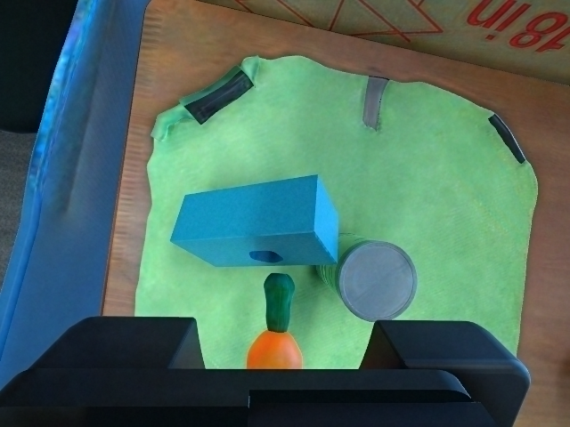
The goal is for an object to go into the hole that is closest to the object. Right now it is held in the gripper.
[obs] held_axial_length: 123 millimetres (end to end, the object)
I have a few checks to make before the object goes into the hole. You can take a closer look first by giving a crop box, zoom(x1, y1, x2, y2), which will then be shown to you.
zoom(190, 210, 360, 380)
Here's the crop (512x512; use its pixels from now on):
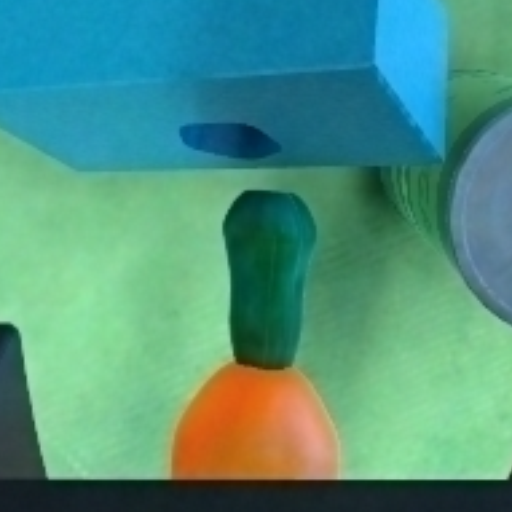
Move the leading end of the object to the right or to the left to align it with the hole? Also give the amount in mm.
Left, 8.5 mm
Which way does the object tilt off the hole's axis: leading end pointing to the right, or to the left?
Left
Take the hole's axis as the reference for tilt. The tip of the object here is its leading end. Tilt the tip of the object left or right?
Right
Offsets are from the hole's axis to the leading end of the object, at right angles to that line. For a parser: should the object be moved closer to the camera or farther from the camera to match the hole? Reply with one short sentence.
It should be moved closer to the camera.
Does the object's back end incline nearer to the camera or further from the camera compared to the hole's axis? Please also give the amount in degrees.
Further, 15°
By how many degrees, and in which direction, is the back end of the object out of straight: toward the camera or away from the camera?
15°, away from the camera
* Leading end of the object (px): [270, 190]
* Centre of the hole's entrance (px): [230, 141]
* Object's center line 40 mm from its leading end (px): [258, 424]
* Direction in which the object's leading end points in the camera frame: [0.05, -0.97, 0.22]
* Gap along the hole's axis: 5.7 mm
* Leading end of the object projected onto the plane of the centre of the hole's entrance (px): [274, 160]
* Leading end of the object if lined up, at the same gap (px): [225, 171]
